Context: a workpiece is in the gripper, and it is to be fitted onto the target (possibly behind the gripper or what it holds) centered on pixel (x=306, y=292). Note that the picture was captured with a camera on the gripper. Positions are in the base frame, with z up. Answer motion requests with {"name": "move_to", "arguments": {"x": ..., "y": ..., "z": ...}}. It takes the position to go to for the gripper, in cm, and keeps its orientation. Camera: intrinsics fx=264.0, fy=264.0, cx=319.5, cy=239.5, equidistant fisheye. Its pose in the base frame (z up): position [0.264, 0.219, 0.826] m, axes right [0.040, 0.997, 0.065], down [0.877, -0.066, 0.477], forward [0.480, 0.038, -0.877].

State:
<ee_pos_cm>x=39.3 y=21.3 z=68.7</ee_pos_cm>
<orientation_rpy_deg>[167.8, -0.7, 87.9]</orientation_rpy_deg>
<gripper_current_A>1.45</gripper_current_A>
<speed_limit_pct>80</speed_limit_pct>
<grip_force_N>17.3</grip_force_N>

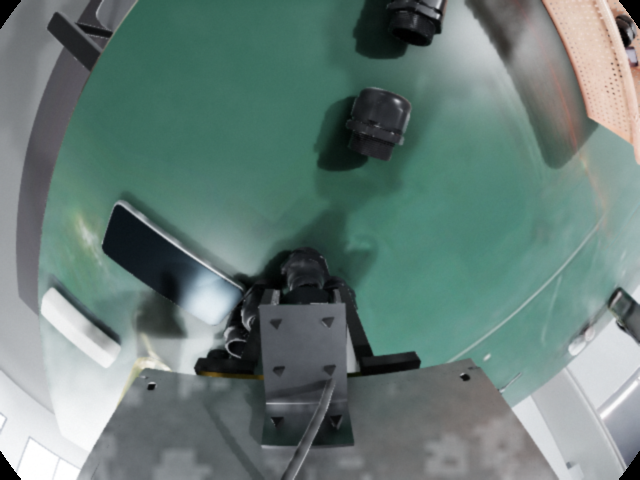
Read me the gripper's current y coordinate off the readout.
21.3

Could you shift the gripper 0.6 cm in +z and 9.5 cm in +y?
{"name": "move_to", "arguments": {"x": 39.3, "y": 30.8, "z": 69.3}}
